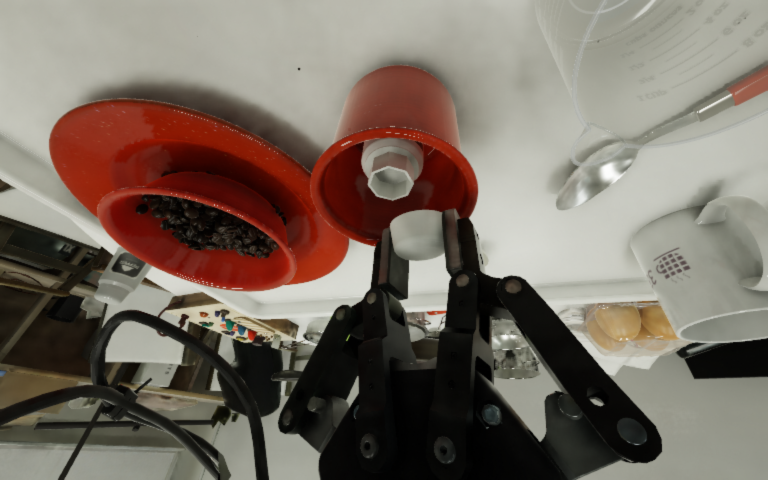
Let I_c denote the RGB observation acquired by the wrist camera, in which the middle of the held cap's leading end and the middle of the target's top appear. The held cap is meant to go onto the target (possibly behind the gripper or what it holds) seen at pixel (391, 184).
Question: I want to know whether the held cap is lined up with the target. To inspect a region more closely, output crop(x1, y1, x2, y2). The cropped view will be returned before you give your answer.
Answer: crop(360, 140, 520, 300)
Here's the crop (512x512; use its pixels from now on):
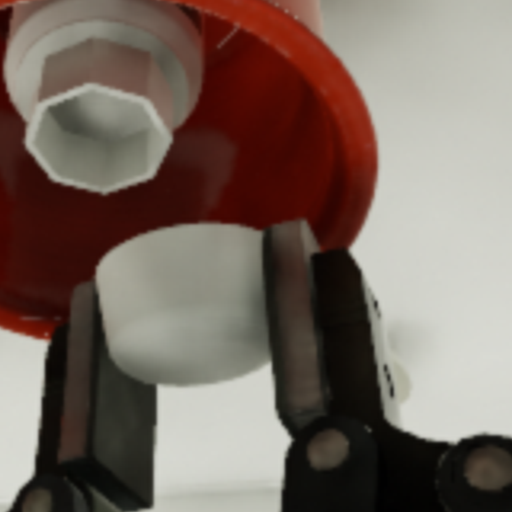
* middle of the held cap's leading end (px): (188, 270)
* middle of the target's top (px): (99, 141)
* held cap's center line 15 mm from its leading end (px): (198, 351)
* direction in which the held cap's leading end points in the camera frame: [-0.06, -0.91, 0.40]
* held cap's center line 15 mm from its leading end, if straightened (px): (188, 342)
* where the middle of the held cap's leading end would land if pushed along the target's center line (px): (188, 182)
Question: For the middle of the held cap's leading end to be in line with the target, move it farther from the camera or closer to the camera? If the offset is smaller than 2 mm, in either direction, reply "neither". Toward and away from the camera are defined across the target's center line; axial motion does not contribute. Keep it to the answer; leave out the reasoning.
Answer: closer
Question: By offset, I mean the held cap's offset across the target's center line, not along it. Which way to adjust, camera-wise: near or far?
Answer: Near.
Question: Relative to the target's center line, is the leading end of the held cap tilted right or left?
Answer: left
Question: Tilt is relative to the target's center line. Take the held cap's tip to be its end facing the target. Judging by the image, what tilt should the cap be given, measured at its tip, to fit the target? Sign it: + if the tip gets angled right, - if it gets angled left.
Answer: 7°
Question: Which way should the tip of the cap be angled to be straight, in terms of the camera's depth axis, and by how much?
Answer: Away from the camera, 12°
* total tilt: 14°
